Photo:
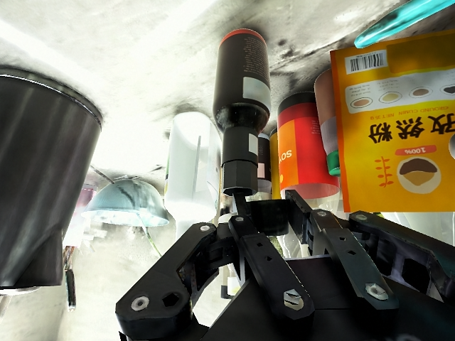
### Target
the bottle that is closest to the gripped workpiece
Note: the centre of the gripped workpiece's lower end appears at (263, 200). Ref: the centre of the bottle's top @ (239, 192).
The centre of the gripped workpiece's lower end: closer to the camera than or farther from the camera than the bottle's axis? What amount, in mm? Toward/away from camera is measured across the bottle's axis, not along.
Can't tell exactly from this view: somewhere between 10.0 mm closer and 1.0 mm farther. A closer look or another angle would help.
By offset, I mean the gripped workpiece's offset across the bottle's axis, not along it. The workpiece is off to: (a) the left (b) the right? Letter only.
b
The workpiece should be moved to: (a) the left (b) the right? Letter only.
a
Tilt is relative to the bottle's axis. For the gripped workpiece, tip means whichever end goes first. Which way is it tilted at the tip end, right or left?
left
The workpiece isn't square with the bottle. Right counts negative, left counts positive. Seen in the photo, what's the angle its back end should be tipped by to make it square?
5°
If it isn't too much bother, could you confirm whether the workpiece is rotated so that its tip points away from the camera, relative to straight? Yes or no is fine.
No
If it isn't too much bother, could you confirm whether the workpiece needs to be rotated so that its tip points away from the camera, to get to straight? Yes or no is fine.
Yes
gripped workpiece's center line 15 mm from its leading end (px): (265, 221)
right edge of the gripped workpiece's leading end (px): (286, 199)
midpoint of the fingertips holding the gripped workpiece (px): (263, 204)
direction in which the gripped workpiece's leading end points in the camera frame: [-0.08, -0.98, 0.18]
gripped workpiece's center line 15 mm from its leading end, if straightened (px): (263, 221)
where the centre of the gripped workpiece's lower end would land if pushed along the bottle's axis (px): (262, 191)
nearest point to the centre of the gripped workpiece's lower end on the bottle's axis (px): (239, 202)
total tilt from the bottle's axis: 13°
